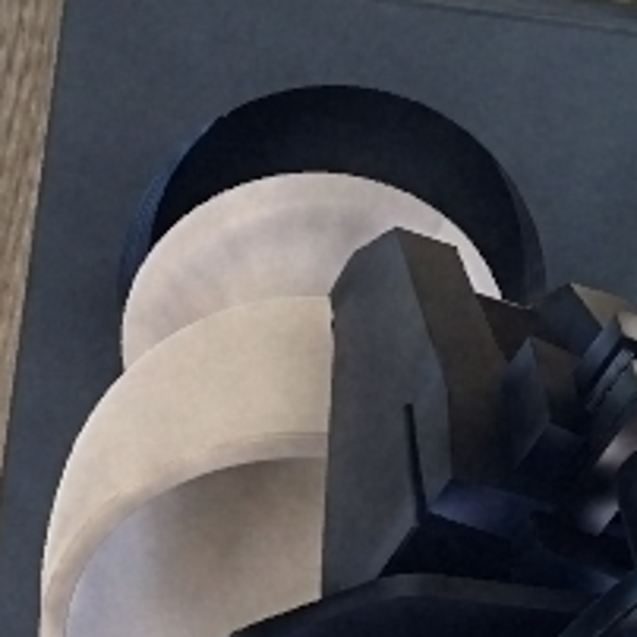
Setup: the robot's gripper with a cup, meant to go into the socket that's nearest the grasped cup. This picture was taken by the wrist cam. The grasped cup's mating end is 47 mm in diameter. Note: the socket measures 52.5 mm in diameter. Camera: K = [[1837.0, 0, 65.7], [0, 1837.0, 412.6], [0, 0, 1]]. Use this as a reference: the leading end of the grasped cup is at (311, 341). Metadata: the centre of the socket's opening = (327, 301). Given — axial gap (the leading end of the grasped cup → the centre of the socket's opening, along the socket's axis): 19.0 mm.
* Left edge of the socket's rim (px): (116, 296)
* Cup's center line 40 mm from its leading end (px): (307, 547)
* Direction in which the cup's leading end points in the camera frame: [0.12, -0.52, 0.84]
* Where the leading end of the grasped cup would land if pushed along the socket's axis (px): (316, 316)
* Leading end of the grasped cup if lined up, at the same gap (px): (324, 325)
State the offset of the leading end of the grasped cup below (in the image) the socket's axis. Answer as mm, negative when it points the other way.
2
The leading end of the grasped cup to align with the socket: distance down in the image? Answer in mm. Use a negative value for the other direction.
-2
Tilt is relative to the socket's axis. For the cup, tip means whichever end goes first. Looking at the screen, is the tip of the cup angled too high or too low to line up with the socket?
Too high
